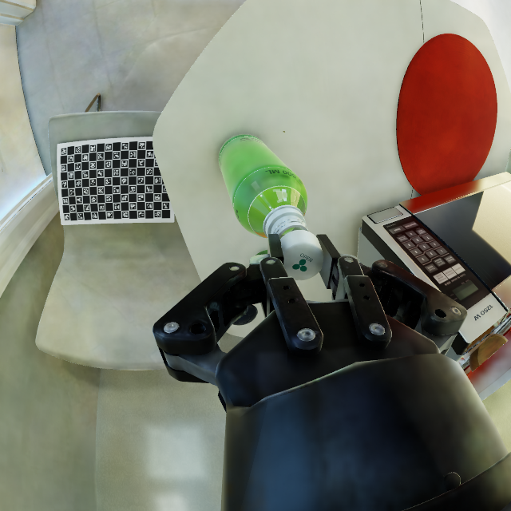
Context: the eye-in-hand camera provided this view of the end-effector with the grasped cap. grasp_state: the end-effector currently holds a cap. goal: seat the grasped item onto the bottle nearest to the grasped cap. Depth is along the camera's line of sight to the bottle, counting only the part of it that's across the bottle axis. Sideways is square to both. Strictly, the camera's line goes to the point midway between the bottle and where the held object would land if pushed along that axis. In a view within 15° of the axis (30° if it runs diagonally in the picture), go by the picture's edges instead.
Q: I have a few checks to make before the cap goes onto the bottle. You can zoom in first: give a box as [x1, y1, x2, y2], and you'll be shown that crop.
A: [250, 200, 350, 300]
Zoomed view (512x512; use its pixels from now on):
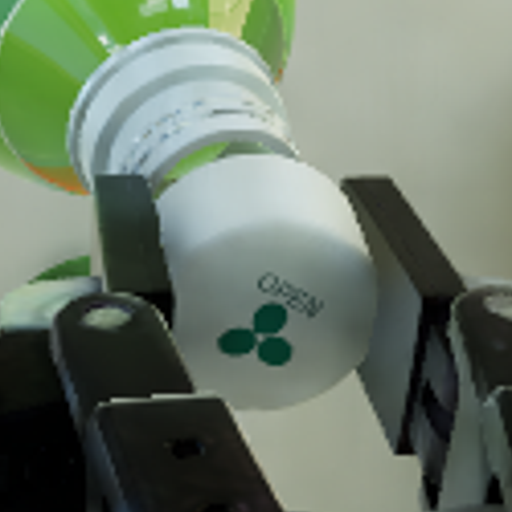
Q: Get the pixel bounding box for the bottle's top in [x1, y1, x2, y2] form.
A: [135, 129, 307, 278]
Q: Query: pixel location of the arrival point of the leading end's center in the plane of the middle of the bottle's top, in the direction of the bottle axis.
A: (231, 222)
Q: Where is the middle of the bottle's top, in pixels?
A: (222, 206)
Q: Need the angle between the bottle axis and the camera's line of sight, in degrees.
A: 41.2°
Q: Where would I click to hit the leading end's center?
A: (246, 249)
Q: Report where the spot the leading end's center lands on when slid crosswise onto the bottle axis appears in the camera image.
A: (237, 232)
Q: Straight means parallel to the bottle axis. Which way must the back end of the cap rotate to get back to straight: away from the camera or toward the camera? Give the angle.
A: Away from the camera, 11.1°
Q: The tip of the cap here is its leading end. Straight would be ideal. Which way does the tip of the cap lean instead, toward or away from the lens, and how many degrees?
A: Away from the lens, 11.1°
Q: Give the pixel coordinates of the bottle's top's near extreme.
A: (185, 143)
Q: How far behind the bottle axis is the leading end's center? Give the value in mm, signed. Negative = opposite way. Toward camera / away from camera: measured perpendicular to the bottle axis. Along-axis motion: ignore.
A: +3.5
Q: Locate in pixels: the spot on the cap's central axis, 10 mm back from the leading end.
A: (257, 290)
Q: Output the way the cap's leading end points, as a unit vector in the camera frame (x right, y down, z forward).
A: [0.00, -0.55, 0.83]
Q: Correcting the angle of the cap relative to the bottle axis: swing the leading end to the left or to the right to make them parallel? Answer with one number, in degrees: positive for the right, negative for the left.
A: -8.2
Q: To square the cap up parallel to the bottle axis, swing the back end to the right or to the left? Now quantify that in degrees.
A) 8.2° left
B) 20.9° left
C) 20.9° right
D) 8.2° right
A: D
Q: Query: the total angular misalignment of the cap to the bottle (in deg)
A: 13.8°
